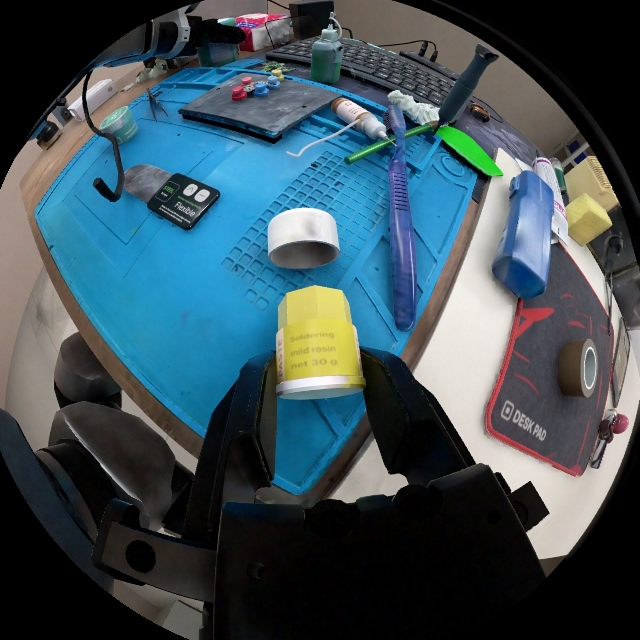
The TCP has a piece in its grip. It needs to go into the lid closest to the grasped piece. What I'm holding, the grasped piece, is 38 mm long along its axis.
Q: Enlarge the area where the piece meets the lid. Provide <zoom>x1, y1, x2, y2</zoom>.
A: <zoom>170, 150, 470, 450</zoom>
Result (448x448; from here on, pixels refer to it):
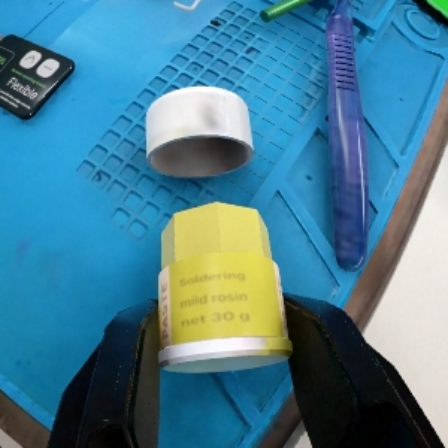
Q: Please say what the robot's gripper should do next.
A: Tilt the piece's tail end 16 degrees to the far side, pivoting on its leading end. Shift the piece 3 mm left and 6 mm to the far side. Then guide it straight in.
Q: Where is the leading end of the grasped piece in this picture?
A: (214, 230)
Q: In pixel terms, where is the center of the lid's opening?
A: (200, 159)
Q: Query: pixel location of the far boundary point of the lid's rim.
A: (202, 176)
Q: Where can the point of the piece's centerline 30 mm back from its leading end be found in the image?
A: (223, 334)
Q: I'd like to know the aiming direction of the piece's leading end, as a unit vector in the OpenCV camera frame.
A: [-0.09, -0.91, 0.41]
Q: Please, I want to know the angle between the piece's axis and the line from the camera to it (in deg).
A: 62 degrees
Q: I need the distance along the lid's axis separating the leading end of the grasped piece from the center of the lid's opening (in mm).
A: 25 mm
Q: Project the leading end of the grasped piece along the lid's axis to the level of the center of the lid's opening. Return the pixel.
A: (207, 150)
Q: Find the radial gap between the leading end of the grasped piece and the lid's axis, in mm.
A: 7 mm
